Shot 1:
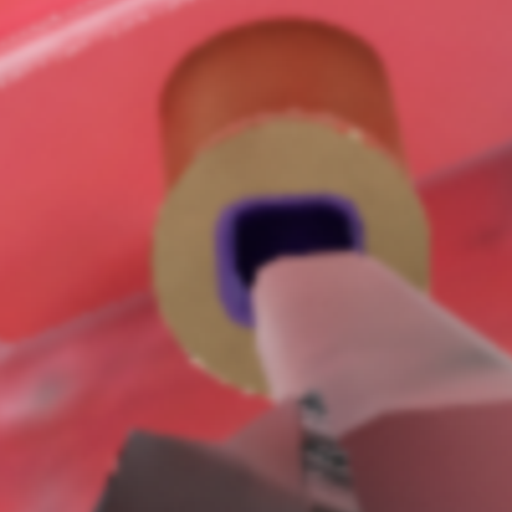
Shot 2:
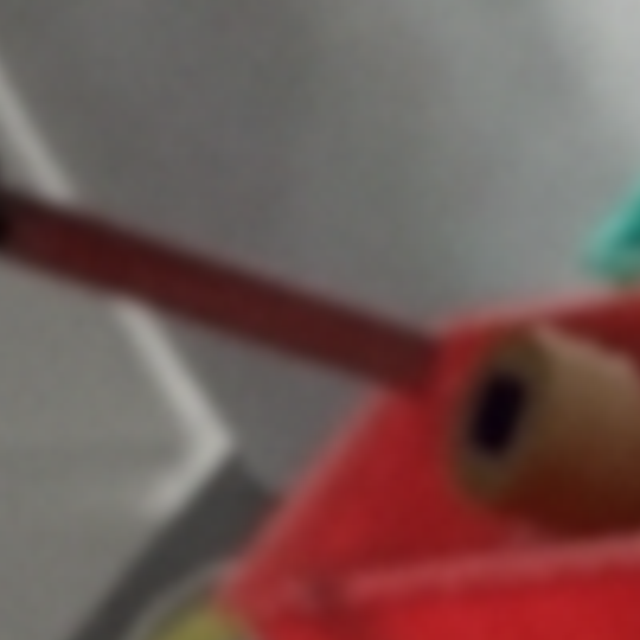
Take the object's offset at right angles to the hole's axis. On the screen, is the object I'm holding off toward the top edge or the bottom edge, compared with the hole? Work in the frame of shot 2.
top
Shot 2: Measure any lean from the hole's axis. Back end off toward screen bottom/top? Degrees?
Toward screen bottom, 3°
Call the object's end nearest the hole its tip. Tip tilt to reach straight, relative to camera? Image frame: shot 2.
4° away from the camera.
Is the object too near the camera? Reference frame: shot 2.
No
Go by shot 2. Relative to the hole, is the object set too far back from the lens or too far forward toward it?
Too far back from the lens, 3.8 mm.
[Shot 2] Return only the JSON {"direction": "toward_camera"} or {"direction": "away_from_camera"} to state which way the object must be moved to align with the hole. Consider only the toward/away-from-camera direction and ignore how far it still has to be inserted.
{"direction": "toward_camera"}
